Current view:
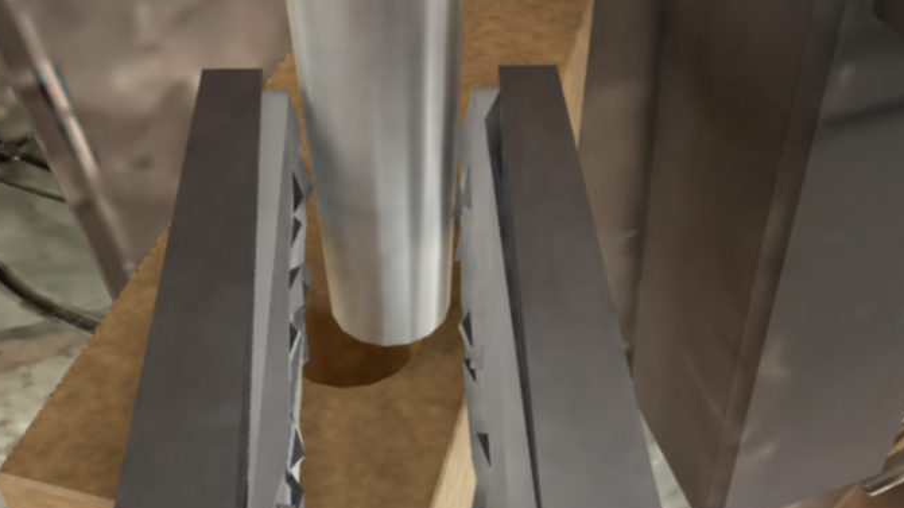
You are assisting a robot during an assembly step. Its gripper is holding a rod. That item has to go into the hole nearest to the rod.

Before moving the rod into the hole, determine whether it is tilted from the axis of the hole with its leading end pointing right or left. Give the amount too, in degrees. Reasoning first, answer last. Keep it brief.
Leading end at [391, 312]
30 mm back along its center line: [377, 32]
If it were straight, that would be at [373, 33]
The difference has a component of 4.0 px right
At about 13.54 px/mm, that's 4.0 / 13.54 = 0.3 mm
Its rear end leans asin(0.3 / 30) = 1° that way, so its leading end points left
Final answer: left, 1°
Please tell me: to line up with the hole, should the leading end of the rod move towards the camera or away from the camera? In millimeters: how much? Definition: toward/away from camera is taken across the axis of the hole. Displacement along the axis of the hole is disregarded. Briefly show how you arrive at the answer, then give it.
Leading end at [391, 312], hole at [350, 330]
Gap along the axis ≈ 8.3 mm
Pushed straight in, it lands at [394, 368]
Its miss has a component of 41.7 px towards the camera
Scale that way ≈ 7.32 px/mm
Offset = 41.7 / 7.32 = 5.7 mm
Final answer: away, 5.7 mm
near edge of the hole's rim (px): [354, 388]
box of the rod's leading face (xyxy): [333, 272, 448, 356]
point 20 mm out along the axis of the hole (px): [334, 182]
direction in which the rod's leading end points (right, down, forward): [0.02, 0.73, 0.69]
